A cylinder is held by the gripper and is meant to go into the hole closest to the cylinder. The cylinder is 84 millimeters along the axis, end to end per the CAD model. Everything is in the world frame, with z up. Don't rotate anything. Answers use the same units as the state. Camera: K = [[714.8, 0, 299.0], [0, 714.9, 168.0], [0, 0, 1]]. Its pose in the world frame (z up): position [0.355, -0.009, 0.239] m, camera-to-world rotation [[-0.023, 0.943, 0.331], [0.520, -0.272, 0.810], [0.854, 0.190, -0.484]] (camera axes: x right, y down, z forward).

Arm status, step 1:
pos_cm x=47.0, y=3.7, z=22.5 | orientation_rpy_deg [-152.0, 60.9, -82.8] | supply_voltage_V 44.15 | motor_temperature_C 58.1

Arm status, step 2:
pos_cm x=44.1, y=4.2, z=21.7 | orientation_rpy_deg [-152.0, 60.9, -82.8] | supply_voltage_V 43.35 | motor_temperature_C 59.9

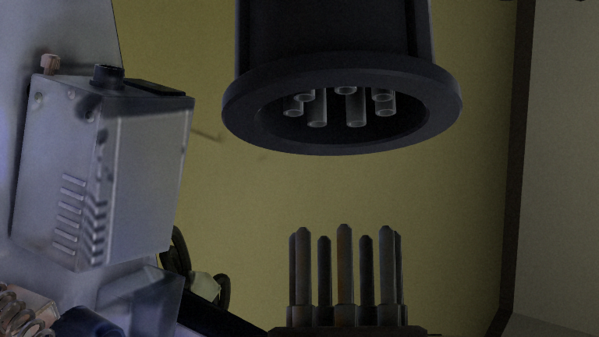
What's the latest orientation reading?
[-152.0, 60.9, -82.8]

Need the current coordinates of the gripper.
x=44.1, y=4.2, z=21.7

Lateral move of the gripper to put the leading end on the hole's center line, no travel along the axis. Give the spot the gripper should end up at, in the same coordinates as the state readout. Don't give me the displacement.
x=44.1, y=4.2, z=21.7

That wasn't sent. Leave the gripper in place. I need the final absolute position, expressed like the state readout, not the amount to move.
x=44.1, y=4.2, z=21.7
